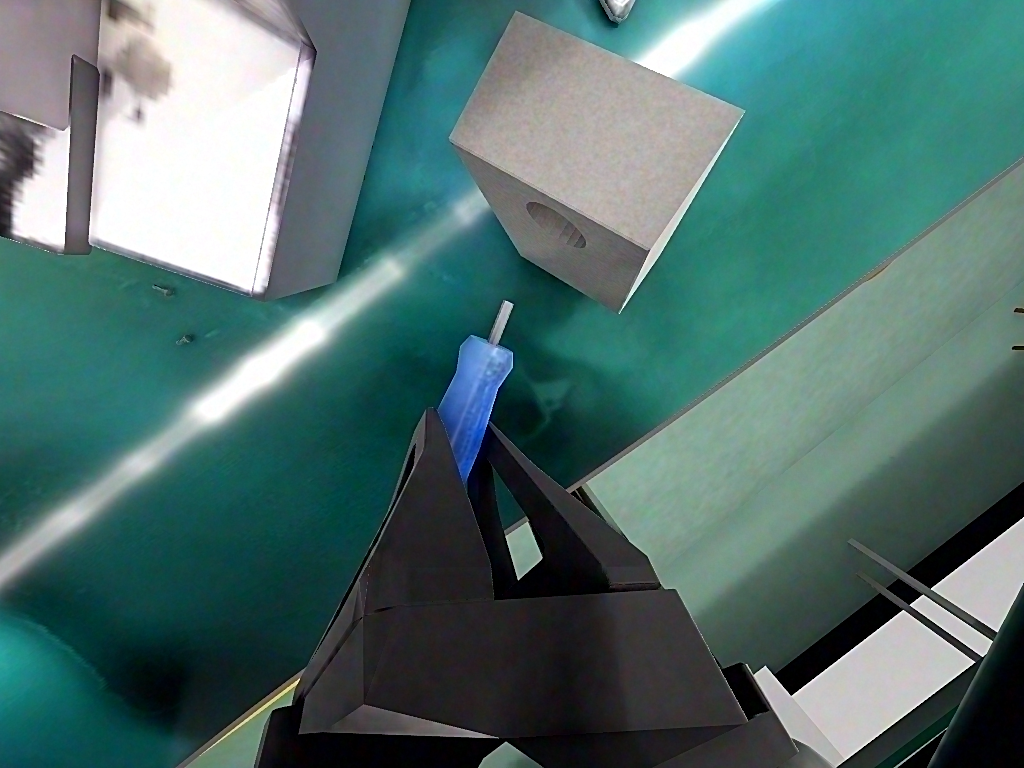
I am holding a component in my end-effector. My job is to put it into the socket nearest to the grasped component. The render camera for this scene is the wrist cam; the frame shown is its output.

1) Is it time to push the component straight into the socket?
Not yet. Swing the component's back end 10 degrees left, pivoting on its leading end. Then push it straight in.
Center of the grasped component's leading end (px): (508, 302)
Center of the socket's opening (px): (556, 226)
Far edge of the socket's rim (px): (550, 234)
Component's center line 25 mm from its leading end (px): (483, 366)
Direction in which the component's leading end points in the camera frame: [0.38, -0.91, -0.18]
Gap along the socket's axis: 30 mm
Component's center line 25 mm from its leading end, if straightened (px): (472, 361)
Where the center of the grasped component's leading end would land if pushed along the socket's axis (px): (555, 226)
